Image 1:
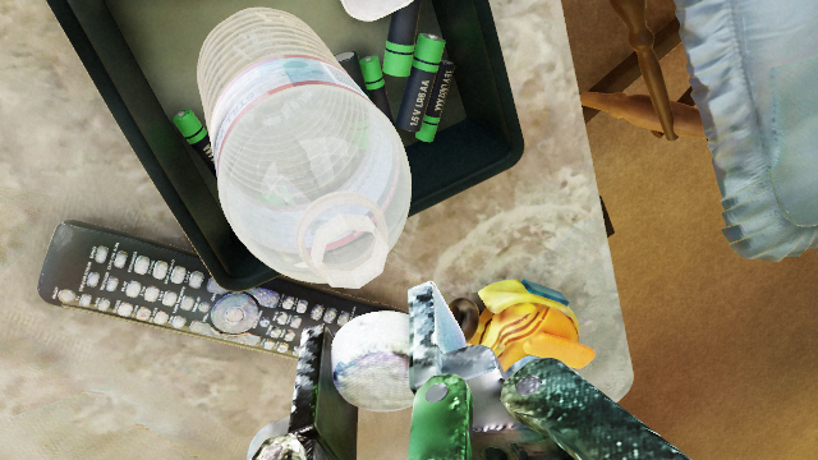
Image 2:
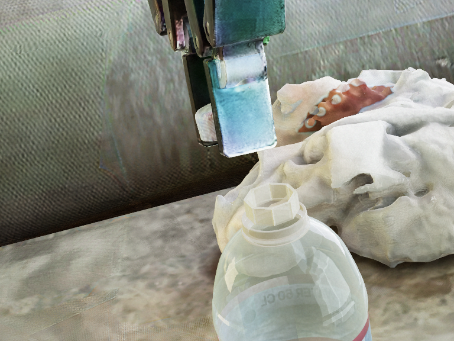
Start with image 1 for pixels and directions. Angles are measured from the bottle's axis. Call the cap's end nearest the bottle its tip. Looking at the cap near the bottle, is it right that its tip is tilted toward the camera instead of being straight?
Yes
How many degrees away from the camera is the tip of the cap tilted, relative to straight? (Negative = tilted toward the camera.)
-4°
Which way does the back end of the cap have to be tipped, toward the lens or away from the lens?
Toward the lens
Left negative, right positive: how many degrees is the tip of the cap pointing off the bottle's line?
16°
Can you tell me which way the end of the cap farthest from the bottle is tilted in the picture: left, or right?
Left
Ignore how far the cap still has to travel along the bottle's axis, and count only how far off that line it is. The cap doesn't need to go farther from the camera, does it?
No, it doesn't.
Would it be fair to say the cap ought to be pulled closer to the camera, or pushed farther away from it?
pulled
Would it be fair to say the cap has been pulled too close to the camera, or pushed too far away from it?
pushed
